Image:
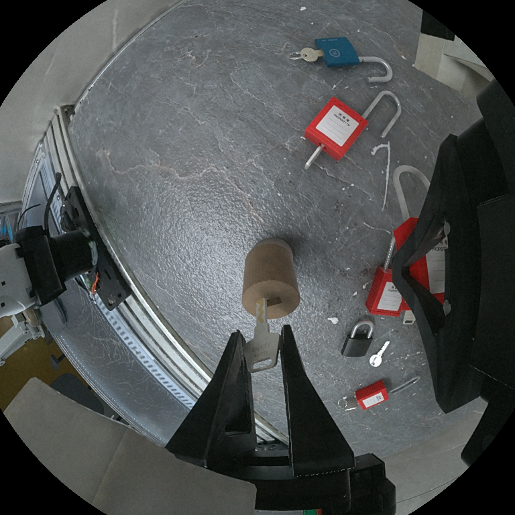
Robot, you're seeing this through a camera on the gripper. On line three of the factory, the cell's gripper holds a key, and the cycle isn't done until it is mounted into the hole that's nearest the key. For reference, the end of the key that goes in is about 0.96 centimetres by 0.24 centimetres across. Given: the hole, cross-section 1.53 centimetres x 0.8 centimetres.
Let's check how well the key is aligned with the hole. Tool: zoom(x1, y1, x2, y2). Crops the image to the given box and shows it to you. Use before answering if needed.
zoom(210, 260, 310, 360)
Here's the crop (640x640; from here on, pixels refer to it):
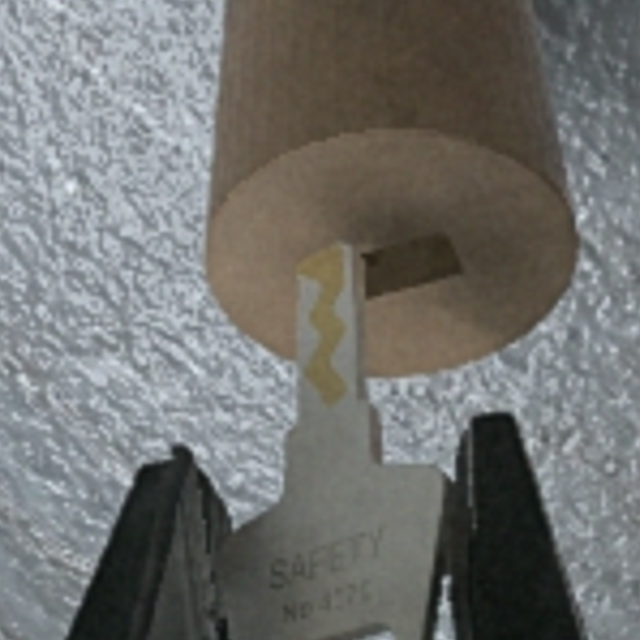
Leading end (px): (329, 253)
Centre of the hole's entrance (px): (392, 269)
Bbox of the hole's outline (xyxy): [318, 230, 466, 305]
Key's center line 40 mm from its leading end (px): (331, 576)
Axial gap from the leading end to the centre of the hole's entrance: 5.6 mm
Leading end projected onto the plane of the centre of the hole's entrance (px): (328, 215)
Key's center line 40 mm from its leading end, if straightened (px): (332, 587)

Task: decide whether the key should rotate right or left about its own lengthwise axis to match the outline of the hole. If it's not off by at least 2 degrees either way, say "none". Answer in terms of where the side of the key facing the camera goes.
Right

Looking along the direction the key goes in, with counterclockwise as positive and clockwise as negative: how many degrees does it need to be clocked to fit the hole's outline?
-11°

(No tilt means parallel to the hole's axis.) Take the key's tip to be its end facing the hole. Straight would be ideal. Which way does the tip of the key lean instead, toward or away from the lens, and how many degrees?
Away from the lens, 3°

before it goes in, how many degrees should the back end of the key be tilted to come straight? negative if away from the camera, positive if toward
-3°

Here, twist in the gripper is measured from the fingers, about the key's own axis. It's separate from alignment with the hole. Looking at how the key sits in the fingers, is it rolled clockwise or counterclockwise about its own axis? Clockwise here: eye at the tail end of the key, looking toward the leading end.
Counterclockwise

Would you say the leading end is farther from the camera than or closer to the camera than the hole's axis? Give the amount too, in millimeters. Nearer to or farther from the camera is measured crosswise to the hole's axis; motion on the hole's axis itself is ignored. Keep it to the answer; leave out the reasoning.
Closer, 9.5 mm

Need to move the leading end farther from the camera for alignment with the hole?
Yes
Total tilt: 3 degrees
